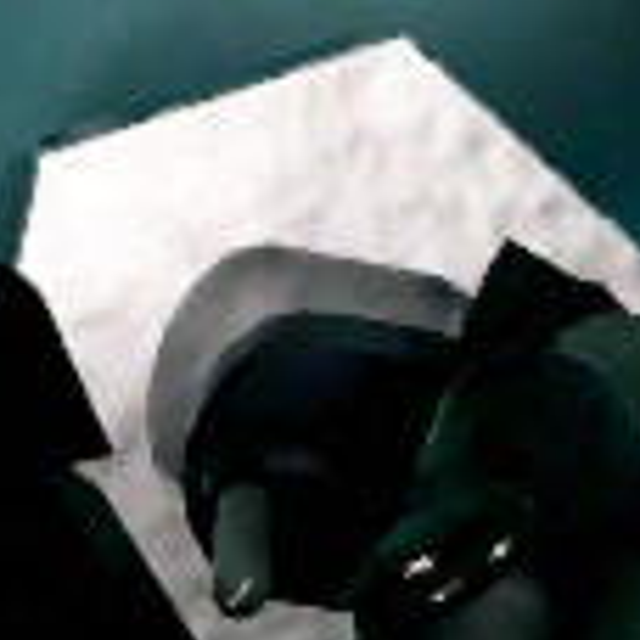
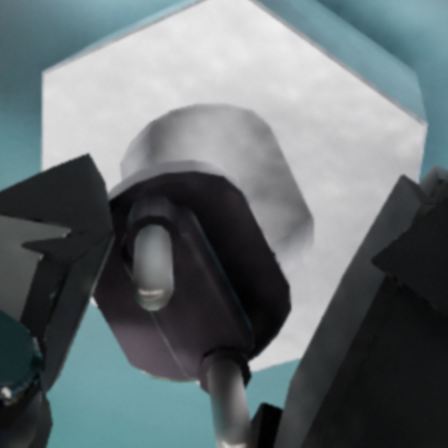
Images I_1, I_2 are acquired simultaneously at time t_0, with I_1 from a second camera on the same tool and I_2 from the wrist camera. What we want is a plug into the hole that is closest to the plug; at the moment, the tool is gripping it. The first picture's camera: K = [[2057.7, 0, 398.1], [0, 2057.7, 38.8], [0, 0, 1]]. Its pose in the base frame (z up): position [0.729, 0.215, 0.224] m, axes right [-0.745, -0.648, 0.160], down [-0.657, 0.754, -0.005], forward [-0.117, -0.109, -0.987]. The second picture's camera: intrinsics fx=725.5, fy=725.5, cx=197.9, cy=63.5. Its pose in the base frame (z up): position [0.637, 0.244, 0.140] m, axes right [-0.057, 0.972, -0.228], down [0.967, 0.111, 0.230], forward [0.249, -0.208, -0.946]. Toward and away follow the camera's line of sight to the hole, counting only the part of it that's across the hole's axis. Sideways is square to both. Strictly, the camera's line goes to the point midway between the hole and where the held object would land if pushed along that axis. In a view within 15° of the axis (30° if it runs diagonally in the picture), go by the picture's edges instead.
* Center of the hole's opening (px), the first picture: (326, 404)
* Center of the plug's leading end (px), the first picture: (358, 446)
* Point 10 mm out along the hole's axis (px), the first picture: (340, 423)
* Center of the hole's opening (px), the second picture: (215, 201)
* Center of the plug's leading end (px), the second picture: (184, 260)
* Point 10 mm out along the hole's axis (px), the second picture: (201, 228)
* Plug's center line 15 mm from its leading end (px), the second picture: (189, 313)
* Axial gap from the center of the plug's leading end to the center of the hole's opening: 20 mm
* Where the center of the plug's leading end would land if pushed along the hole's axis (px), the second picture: (215, 200)
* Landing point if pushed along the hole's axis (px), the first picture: (328, 405)

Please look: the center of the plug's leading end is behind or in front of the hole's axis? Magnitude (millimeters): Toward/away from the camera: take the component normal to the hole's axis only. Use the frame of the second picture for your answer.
0 mm

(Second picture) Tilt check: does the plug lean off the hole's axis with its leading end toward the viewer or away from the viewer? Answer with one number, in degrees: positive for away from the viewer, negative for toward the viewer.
12

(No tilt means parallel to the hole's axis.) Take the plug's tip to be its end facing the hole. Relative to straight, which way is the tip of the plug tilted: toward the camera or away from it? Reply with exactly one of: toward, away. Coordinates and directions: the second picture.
away

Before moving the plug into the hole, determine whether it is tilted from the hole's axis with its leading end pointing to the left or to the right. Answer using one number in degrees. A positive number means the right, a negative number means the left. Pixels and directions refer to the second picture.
-13

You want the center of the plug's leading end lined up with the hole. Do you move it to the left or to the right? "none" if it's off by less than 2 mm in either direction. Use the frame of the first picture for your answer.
none

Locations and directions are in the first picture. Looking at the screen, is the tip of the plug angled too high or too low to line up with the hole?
Too high

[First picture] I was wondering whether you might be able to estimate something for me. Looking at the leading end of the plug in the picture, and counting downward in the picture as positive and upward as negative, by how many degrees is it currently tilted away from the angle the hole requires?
-16°
